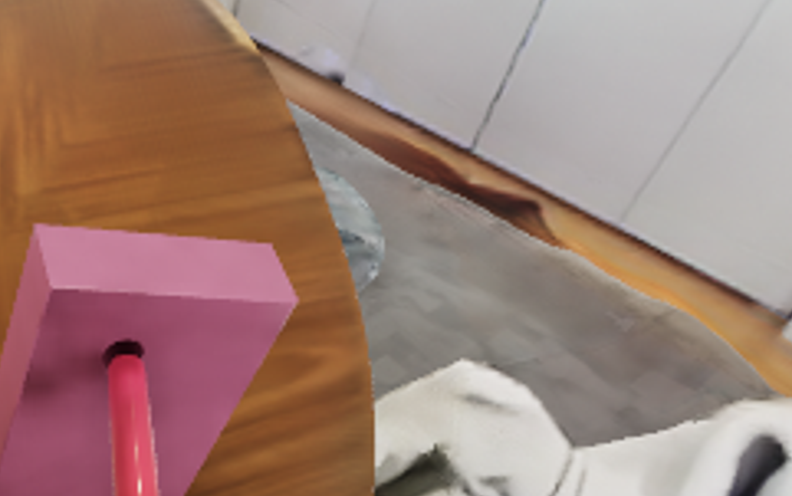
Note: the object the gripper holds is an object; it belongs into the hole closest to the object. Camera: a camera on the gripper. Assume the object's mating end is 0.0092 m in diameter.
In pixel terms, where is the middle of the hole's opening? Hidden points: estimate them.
(122, 355)

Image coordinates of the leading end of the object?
(125, 362)

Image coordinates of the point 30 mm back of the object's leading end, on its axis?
(133, 460)

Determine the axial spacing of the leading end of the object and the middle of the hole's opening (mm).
2.5 mm

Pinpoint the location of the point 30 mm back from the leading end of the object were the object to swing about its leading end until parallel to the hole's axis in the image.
(154, 458)

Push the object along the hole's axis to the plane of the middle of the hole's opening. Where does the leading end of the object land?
(123, 355)

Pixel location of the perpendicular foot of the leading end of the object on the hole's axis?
(125, 362)

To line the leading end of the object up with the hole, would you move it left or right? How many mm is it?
left, 0.1 mm

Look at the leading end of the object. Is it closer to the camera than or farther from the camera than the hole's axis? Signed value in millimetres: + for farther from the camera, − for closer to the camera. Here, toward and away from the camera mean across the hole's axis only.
0.1

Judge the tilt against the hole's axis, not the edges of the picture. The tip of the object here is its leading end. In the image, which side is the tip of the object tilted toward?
Right

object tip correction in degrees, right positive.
-8.8
